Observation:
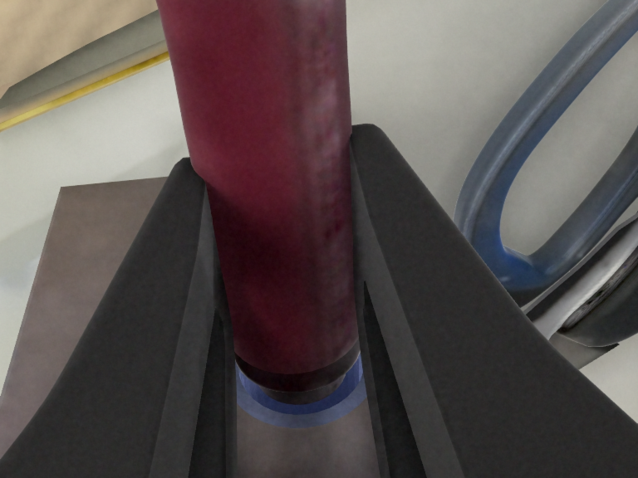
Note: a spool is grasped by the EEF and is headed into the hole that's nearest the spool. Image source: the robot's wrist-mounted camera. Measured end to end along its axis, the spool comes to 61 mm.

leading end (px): [300, 369]
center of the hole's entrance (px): [301, 360]
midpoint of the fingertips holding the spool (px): [280, 179]
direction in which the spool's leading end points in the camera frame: [0.07, 0.77, 0.63]
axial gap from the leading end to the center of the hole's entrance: 5.3 mm
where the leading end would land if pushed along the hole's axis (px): [303, 393]
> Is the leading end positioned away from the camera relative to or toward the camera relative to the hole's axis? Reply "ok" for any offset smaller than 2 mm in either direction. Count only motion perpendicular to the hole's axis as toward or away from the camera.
toward
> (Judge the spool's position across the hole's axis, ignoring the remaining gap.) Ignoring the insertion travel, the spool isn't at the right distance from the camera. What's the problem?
It's too close to the camera.
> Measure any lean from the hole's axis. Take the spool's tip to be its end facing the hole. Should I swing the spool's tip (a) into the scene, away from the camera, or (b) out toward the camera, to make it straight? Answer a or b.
a
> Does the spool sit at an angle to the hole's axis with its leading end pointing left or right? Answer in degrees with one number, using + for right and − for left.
0
